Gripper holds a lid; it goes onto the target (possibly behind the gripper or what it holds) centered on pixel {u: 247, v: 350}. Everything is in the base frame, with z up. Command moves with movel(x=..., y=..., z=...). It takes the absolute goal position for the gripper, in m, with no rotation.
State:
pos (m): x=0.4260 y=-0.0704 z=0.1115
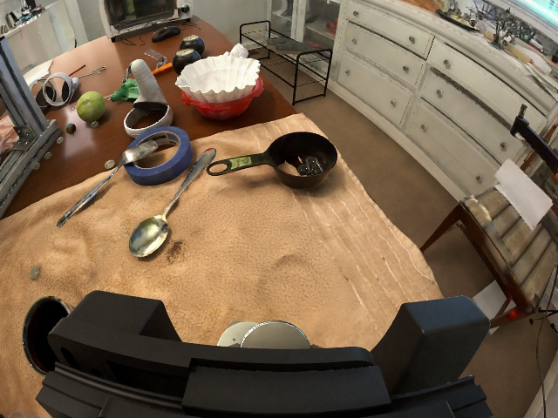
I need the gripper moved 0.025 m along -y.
movel(x=0.4260, y=-0.0954, z=0.1115)
